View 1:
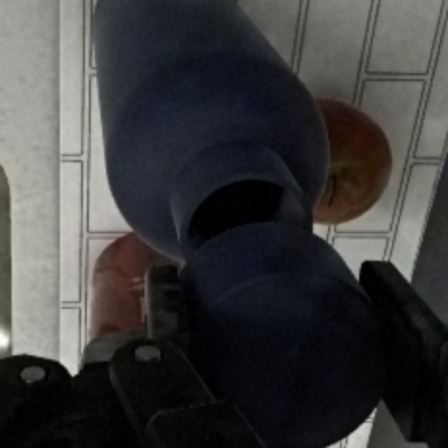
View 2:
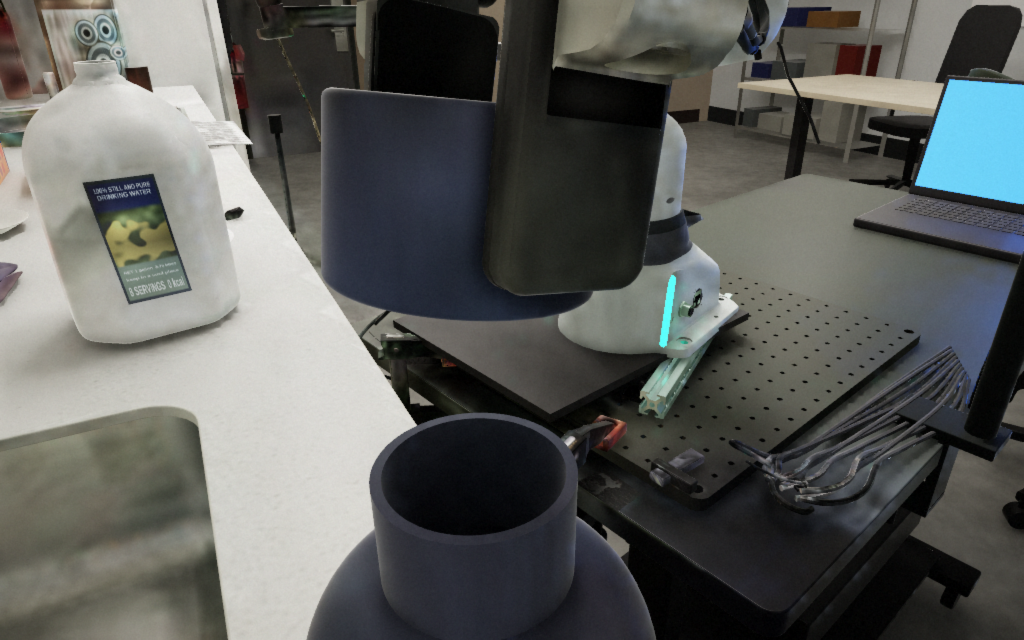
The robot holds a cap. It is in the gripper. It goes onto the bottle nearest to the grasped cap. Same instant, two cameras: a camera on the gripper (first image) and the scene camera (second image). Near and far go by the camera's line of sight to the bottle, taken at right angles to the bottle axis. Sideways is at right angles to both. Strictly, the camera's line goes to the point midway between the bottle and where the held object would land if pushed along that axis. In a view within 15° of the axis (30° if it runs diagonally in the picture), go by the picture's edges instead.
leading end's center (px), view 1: (261,306)
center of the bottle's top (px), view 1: (246,233)
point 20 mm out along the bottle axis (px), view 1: (263,274)
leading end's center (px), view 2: (459,281)
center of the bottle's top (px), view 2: (474,469)
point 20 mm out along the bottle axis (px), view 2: (469,370)
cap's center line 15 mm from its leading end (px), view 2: (465,185)
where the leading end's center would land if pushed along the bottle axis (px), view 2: (467,457)
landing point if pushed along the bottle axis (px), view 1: (233,232)
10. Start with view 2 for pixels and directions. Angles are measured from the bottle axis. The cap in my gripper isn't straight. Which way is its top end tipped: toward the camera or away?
Away from the camera.
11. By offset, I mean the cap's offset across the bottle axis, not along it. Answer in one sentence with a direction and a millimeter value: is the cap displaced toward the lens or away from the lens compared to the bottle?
It is displaced 4 mm away from the lens.
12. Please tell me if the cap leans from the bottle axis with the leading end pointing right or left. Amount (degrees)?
6° left
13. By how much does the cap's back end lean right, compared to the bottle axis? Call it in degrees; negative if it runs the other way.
6
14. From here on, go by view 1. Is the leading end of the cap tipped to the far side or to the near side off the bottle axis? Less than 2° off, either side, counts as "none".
far side
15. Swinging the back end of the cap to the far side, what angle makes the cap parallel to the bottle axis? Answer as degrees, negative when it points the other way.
9
